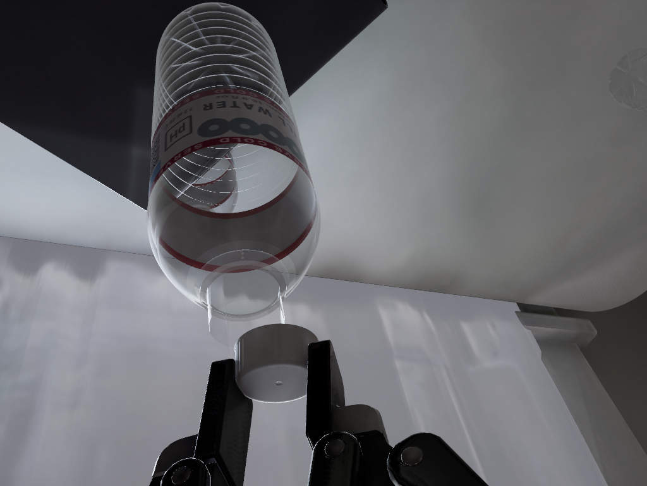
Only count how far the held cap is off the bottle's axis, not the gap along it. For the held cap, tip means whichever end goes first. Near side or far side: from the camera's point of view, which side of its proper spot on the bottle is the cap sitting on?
Far side
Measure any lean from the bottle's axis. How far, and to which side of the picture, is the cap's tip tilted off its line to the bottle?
5° to the right
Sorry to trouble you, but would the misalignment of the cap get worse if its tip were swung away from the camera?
No
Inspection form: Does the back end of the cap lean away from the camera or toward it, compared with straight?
The back end leans 5° away from the camera.
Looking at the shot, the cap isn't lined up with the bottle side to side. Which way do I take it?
Left
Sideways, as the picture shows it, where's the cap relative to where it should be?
Too far right
